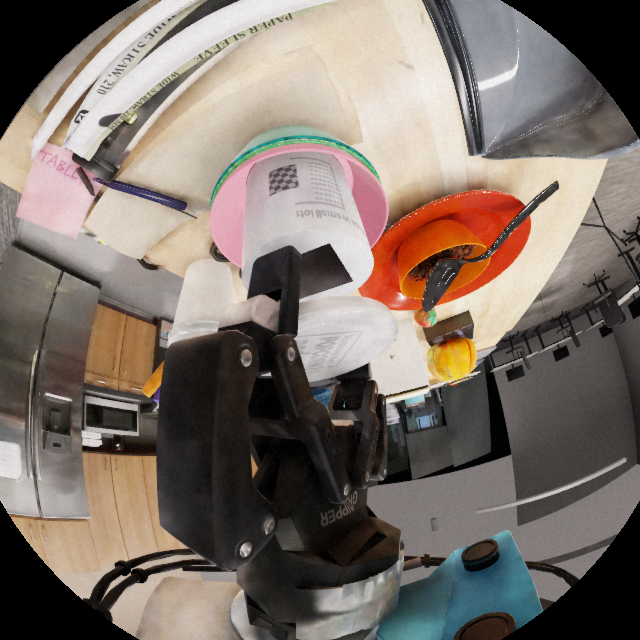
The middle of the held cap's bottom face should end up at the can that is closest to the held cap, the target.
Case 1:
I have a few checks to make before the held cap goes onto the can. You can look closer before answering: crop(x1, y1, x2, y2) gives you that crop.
crop(160, 200, 390, 430)
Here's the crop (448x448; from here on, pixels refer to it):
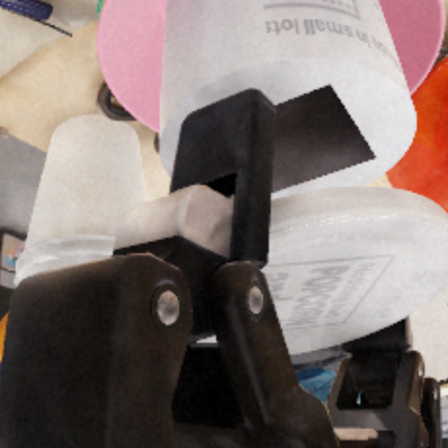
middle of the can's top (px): (289, 150)
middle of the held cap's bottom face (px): (308, 278)
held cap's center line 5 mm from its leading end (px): (313, 296)
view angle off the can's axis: 56°
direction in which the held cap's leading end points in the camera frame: [-0.22, -0.84, 0.50]
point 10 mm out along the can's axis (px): (294, 180)
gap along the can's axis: 39 mm
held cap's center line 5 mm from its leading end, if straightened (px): (311, 297)
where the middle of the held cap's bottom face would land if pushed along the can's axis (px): (288, 152)
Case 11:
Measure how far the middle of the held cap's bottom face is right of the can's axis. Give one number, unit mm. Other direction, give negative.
-1
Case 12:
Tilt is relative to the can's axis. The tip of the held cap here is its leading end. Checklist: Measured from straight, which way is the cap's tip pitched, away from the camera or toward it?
The tip is pitched 6° away from the camera.
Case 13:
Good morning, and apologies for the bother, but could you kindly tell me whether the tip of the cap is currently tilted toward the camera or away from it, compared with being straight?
Away
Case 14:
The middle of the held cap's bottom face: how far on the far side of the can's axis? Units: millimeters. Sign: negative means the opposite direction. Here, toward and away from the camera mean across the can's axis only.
1
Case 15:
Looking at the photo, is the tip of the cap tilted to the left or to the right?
To the left.
